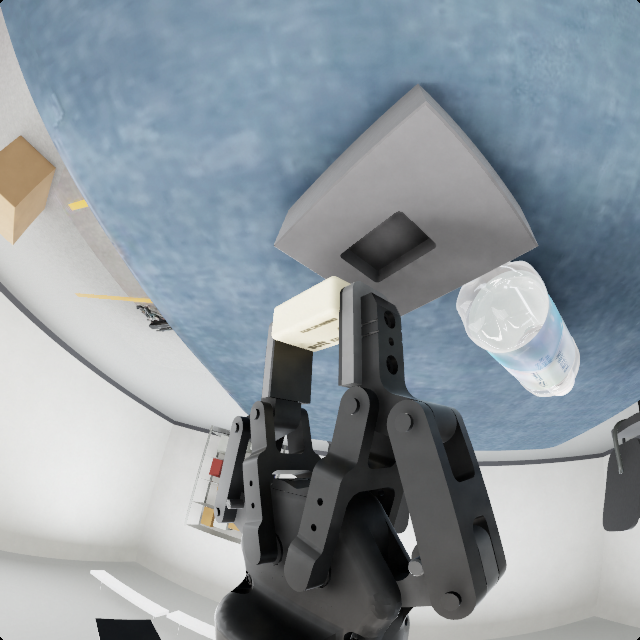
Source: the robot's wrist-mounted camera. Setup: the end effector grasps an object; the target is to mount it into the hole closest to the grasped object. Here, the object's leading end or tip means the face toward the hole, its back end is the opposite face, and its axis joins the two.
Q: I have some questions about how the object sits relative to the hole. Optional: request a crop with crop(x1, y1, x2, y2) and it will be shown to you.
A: crop(150, 80, 480, 410)
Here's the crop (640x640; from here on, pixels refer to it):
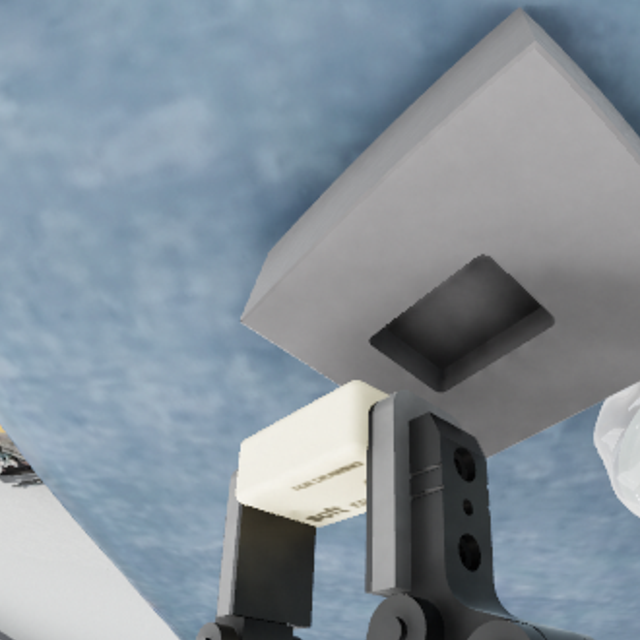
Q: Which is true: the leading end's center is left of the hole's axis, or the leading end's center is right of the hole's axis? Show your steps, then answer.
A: Leading end at [336, 429], hole at [460, 331]
Gap along the axis ≈ 32.4 mm
Pushed straight in, it lands at [357, 331]
Its miss has a component of 101.5 px left
Scale that way ≈ 3.96 px/mm
Offset = 101.5 / 3.96 = 25.6 mm
Answer: left
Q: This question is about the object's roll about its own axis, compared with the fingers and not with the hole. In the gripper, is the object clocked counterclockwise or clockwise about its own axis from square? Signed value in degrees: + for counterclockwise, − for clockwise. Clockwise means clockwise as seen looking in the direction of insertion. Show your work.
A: Across its leading end, its midline runs from [291, 409] to [377, 447]
Square in the fingers, that would run from [291, 409] to [377, 447]
So it's rolled about 0°
Answer: 0
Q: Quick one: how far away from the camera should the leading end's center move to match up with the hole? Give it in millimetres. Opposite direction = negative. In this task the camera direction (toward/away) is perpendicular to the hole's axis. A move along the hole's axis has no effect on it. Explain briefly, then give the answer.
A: Leading end at [336, 429], hole at [460, 331]
Gap along the axis ≈ 32.4 mm
Pushed straight in, it lands at [357, 331]
Its miss has a component of 14.7 px away from the camera
Scale that way ≈ 2.9 px/mm
Offset = 14.7 / 2.9 = 5.1 mm
Answer: -5.1
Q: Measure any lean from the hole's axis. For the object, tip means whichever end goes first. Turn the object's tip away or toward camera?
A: away
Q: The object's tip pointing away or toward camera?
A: toward
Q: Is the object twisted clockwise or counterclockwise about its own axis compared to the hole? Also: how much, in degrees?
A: clockwise, 5°
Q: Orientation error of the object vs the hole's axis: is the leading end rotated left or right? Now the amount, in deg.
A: left, 8°
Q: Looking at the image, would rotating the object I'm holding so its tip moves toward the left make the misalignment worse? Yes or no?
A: Yes
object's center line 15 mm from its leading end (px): [334, 492]
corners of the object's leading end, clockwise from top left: [238, 439], [356, 373], [443, 420], [322, 470]
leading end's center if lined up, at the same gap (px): [454, 432]
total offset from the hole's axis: 26.1 mm
